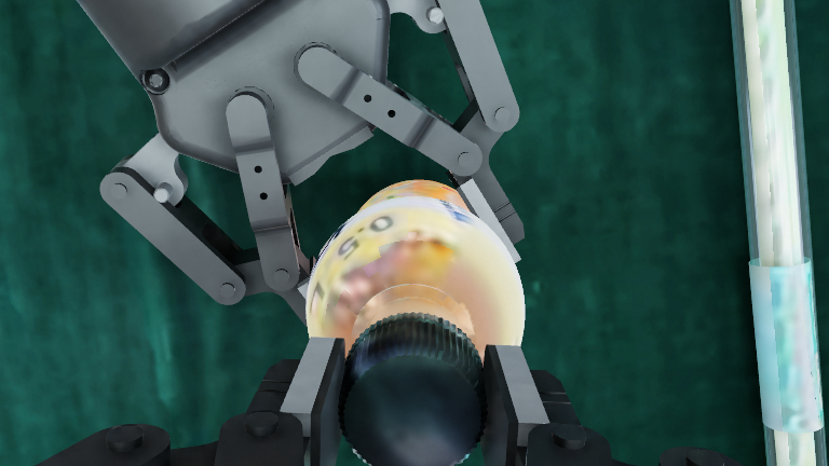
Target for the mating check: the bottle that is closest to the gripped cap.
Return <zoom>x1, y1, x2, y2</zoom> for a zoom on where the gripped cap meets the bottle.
<zoom>270, 226, 510, 466</zoom>
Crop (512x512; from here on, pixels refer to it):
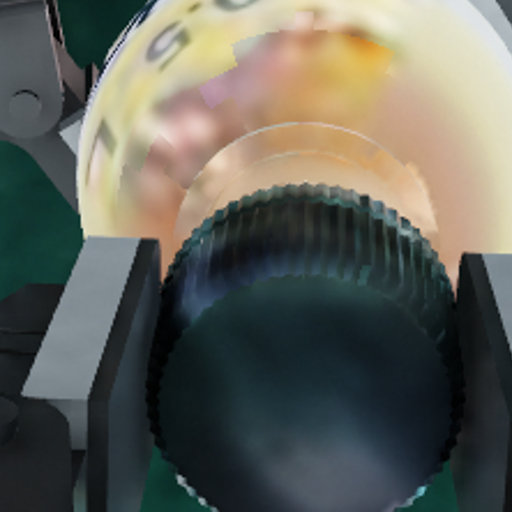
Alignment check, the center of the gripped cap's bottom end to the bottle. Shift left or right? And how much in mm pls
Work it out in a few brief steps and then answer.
Leading end at (307, 321), bottle at (305, 297)
Gap along the axis ≈ 7.4 mm
Pushed straight on, it lands at (307, 299)
Its miss has a component of 2.7 px right
Scale that way ≈ 9.57 px/mm
Offset = 2.7 / 9.57 = 0.3 mm
Answer: Left, 0.3 mm
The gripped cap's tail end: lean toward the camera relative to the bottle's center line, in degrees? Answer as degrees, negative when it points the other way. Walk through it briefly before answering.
Leading end at (307, 321)
10 mm back along its center line: (305, 370)
If it were straight, that would be at (305, 354)
The difference has a component of 17.1 px away from the camera
At about 10.31 px/mm, that's 17.1 / 10.31 = 1.7 mm
Its tail end leans asin(1.7 / 10) = 10° that way, so its leading end points toward the camera
Answer: -10
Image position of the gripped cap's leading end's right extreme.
(456, 327)
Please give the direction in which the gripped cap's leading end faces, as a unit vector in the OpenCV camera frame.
[0.01, -0.28, 0.96]
